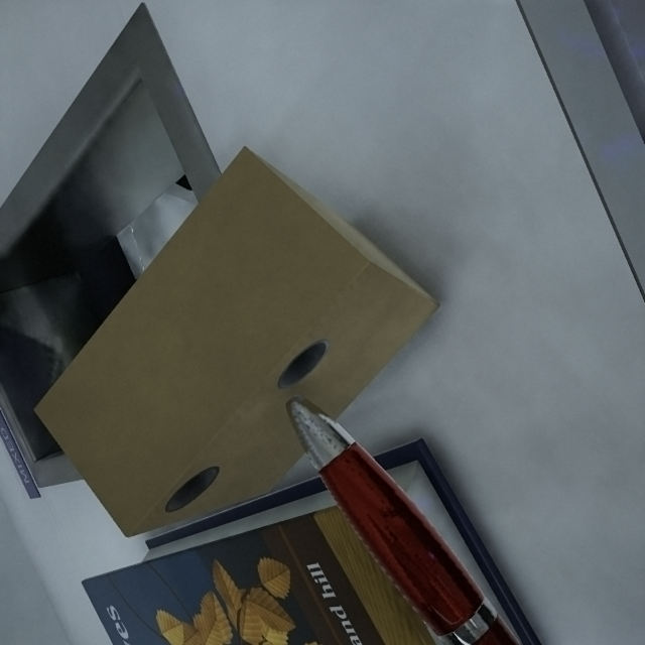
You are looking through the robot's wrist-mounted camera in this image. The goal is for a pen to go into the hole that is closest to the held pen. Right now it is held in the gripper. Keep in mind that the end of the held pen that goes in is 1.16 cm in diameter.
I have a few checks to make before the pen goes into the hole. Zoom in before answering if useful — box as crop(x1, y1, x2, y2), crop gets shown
crop(140, 260, 450, 570)
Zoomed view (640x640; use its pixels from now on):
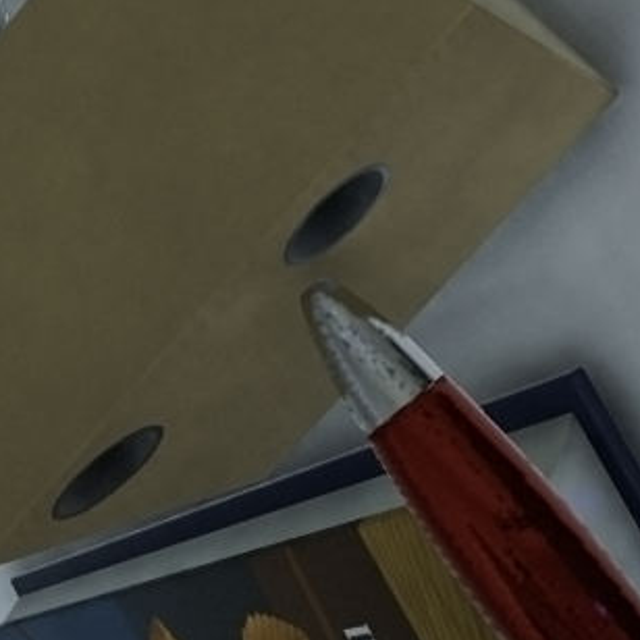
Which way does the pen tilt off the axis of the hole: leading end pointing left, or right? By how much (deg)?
5° right
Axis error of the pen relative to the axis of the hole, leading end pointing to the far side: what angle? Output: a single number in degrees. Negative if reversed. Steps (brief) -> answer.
If it were straight, the pen would be seen about 73° from end-on
It's seen about 83° from end-on
Its tail end leans 83 - 73 = 10° to the far side, so its leading end points to the near side
Answer: -10
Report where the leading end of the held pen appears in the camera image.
(312, 286)
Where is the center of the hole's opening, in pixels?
(338, 215)
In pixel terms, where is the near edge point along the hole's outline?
(325, 199)
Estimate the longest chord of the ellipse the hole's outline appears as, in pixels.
122
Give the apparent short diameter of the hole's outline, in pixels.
38
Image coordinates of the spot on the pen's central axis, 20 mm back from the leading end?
(437, 446)
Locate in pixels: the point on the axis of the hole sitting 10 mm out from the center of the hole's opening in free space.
(403, 284)
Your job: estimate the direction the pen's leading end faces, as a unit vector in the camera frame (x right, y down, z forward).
[-0.62, -0.76, 0.19]
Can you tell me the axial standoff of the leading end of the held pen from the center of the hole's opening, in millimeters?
3.7
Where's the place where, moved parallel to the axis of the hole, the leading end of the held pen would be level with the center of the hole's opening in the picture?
(289, 261)
